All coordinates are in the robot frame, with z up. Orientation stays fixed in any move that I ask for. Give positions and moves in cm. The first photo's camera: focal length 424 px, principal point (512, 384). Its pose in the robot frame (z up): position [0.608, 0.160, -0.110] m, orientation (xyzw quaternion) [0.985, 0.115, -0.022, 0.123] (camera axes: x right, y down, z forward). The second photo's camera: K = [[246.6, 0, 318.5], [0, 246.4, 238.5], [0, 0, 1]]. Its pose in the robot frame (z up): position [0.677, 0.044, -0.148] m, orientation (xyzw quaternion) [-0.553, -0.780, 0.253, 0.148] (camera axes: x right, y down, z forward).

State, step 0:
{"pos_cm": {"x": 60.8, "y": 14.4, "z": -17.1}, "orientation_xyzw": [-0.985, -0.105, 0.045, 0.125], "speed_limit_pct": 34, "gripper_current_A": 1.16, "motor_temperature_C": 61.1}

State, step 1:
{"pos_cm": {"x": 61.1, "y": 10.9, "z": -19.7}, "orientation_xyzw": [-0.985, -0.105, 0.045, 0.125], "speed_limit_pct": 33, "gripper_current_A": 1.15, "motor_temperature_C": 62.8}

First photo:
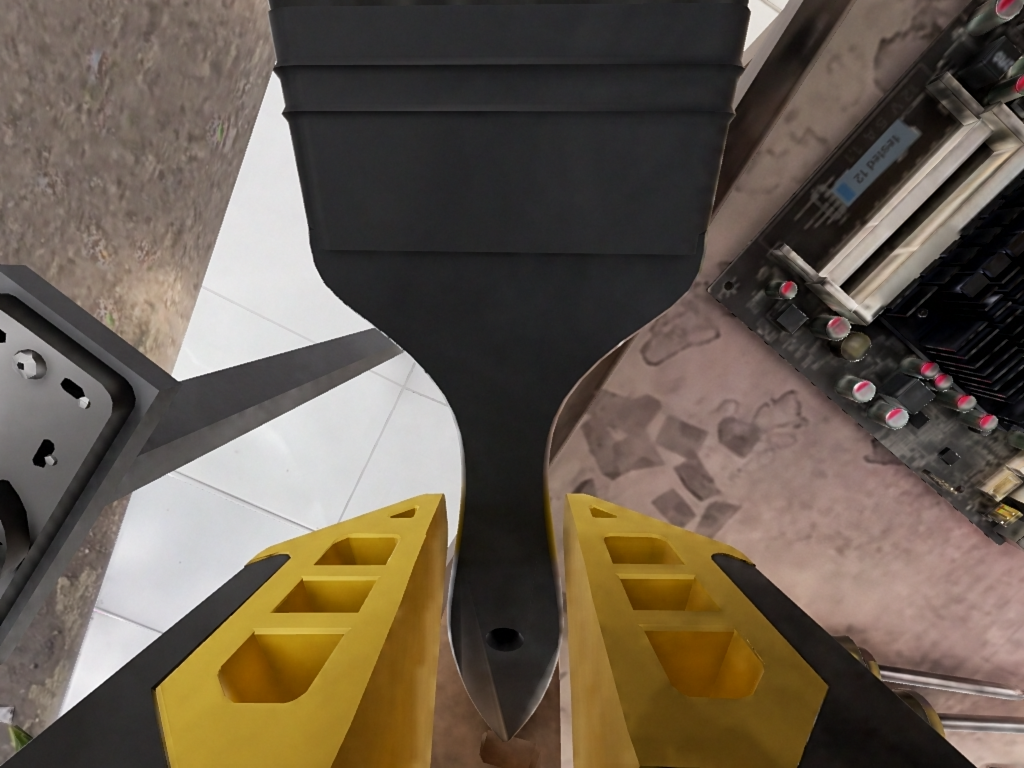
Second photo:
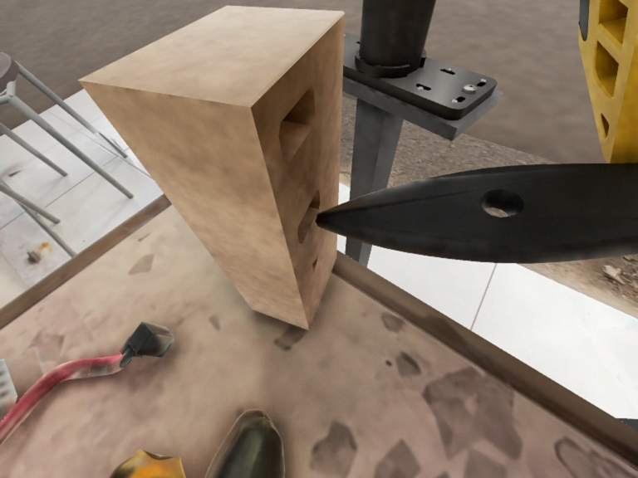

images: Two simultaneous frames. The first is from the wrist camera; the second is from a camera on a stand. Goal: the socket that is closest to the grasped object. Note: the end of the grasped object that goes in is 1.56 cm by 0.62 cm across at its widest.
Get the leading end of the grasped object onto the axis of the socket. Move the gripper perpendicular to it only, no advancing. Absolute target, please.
{"x": 61.3, "y": 10.9, "z": -19.3}
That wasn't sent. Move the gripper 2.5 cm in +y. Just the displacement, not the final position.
{"x": 0.0, "y": 2.5, "z": 0.0}
